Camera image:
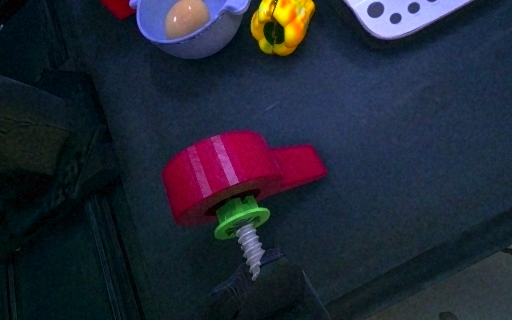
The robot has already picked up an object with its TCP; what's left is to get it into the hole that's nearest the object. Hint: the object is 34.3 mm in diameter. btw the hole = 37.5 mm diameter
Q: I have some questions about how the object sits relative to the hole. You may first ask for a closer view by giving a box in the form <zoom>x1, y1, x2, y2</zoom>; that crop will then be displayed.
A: <zoom>160, 160, 280, 280</zoom>
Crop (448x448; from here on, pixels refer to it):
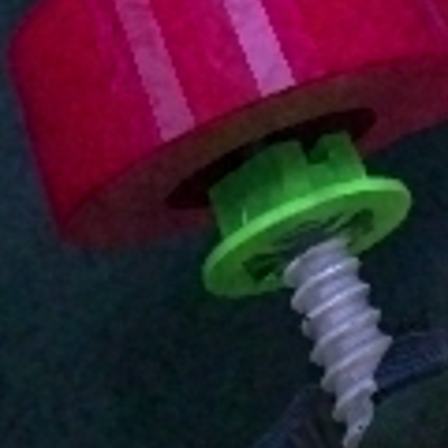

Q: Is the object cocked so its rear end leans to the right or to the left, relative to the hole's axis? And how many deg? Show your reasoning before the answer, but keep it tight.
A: Leading end at [284, 173]
30 mm back along its center line: [354, 355]
If it were straight, that would be at [357, 356]
The difference has a component of 2.5 px to the left
At about 6.85 px/mm, that's 2.5 / 6.85 = 0.4 mm
Its rear end leans asin(0.4 / 30) = 1° that way, so its leading end points to the right
=> Left, 1°

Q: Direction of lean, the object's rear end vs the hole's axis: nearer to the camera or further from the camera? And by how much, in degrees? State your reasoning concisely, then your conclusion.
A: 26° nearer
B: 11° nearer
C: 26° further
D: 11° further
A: If it were straight, the object would be seen about 79° from end-on
It's seen about 68° from end-on
Its rear end leans 79 - 68 = 11° nearer to the camera, so its leading end points further from the camera
=> B

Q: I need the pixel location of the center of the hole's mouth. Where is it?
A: [275, 161]

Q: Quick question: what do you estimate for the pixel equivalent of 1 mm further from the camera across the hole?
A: 1.3

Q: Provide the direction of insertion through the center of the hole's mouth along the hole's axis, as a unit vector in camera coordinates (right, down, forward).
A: [-0.40, -0.85, 0.34]

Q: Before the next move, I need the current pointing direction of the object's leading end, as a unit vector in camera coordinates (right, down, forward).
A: [-0.39, -0.77, 0.50]

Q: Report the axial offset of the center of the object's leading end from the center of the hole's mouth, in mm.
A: 2.9 mm

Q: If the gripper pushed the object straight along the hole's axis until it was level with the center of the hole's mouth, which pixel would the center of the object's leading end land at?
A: [277, 157]
